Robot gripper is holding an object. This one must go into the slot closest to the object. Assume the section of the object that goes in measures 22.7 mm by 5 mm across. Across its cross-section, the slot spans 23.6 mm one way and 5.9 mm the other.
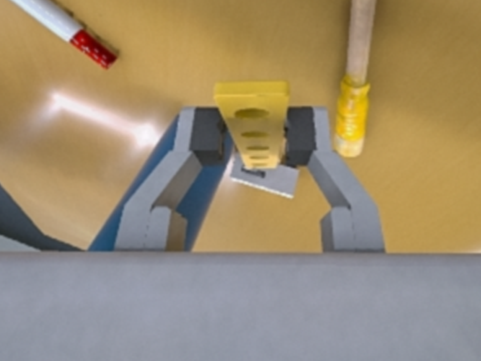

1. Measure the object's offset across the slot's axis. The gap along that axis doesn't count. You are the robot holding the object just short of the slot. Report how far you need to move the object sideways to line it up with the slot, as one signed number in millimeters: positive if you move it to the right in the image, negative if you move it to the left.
-9.1 mm
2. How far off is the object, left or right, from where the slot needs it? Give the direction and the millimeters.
9.1 mm right
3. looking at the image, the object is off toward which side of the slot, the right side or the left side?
the right side
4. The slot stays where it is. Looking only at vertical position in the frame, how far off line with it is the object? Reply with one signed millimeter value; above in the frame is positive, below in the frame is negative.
-3.6 mm
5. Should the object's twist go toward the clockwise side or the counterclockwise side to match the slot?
clockwise
